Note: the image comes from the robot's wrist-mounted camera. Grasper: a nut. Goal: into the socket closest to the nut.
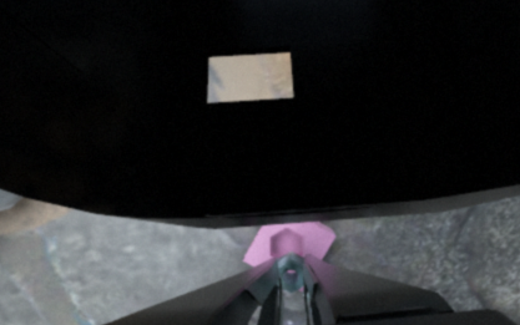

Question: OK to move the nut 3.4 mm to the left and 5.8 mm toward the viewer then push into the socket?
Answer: No. Tilt the nut's back end 3° toward the viewer, pivoting on its leading end. Then make that move, and guide it straight in.
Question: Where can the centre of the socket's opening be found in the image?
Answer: (286, 246)
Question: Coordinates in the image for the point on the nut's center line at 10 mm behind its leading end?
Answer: (291, 276)
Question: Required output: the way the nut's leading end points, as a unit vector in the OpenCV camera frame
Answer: [-0.03, -0.16, 0.99]
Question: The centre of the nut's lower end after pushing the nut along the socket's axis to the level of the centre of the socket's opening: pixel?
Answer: (291, 255)
